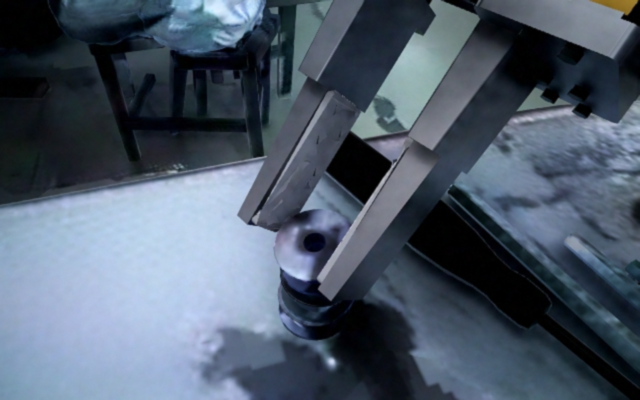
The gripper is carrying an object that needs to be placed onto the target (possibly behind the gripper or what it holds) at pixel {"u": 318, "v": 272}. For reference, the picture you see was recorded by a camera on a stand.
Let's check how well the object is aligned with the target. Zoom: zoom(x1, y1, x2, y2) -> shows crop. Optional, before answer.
zoom(240, 210, 400, 370)
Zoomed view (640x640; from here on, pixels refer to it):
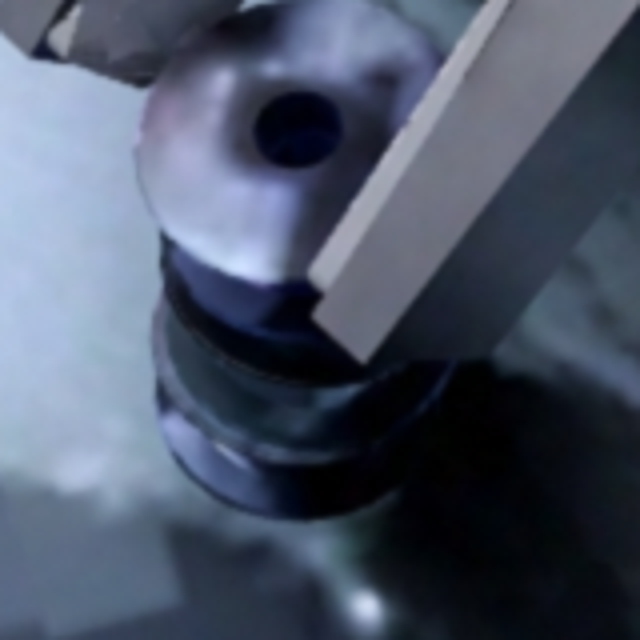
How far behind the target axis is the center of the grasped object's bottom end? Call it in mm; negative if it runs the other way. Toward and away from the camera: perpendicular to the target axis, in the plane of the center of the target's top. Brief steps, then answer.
Lower end at (315, 198), target at (315, 250)
Gap along the axis ≈ 5.4 mm
Pushed straight on, it lands at (314, 244)
Its miss has a component of 5.4 px away from the viewer
Scale that way ≈ 11.62 px/mm
Offset = 5.4 / 11.62 = 0.5 mm
Answer: 0.5
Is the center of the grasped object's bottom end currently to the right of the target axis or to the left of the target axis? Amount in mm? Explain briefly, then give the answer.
Lower end at (315, 198), target at (315, 250)
Gap along the axis ≈ 5.4 mm
Pushed straight on, it lands at (314, 244)
Its miss has a component of 2.0 px to the left
Scale that way ≈ 14.16 px/mm
Offset = 2.0 / 14.16 = 0.1 mm
Answer: Left, 0.1 mm
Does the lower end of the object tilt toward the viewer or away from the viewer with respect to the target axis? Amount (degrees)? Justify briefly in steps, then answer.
Lower end at (315, 198)
10 mm back along its center line: (296, 121)
If it were straight, that would be at (319, 105)
The difference has a component of 14.9 px toward the viewer
At about 11.92 px/mm, that's 14.9 / 11.92 = 1.2 mm
Its top leans asin(1.2 / 10) = 7° that way, so its lower end points away from the viewer
Answer: Away, 7°
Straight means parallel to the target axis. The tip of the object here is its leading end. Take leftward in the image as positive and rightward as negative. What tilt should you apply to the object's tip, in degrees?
8°
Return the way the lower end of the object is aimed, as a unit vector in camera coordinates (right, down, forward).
[0.12, 0.60, 0.79]
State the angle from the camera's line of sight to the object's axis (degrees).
31°
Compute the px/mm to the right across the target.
14.2
